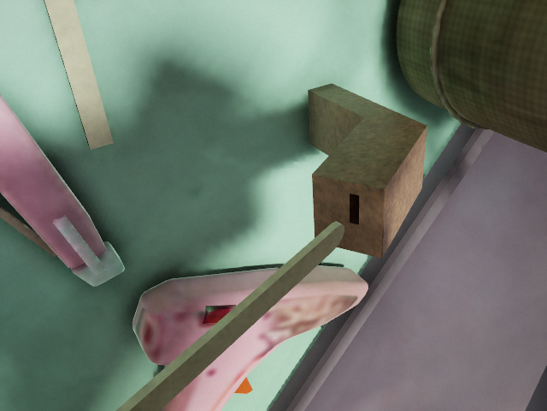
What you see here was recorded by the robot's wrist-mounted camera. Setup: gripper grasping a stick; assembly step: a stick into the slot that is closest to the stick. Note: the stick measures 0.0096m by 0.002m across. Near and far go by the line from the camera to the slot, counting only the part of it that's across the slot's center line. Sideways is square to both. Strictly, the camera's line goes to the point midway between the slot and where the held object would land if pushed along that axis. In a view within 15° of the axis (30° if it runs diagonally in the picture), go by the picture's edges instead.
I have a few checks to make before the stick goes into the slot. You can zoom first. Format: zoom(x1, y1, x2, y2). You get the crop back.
zoom(220, 150, 410, 340)
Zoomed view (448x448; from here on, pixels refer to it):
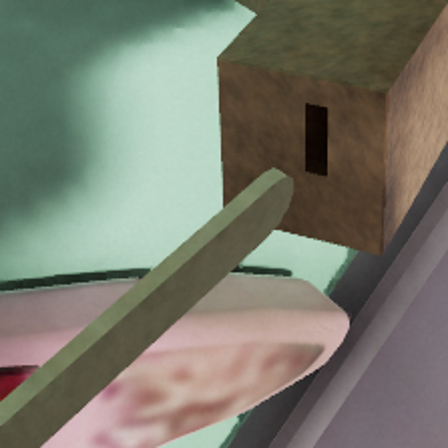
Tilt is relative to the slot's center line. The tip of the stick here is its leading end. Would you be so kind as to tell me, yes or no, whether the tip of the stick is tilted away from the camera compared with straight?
No
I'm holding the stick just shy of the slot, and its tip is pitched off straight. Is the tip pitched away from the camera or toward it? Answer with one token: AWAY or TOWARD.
TOWARD
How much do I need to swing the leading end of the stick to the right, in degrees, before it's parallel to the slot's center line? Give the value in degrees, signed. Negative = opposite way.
-10
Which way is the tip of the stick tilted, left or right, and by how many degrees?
Right, 10 degrees
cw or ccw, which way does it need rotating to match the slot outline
ccw
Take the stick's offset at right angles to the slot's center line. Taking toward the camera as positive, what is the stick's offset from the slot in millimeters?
2 mm
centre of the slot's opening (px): (316, 140)
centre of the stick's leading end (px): (287, 186)
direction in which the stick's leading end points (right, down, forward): [0.65, -0.49, 0.58]
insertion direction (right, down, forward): [0.47, -0.50, 0.73]
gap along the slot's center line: 14 mm
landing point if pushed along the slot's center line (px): (327, 130)
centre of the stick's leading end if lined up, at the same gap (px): (276, 196)
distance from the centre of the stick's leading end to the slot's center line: 2 mm
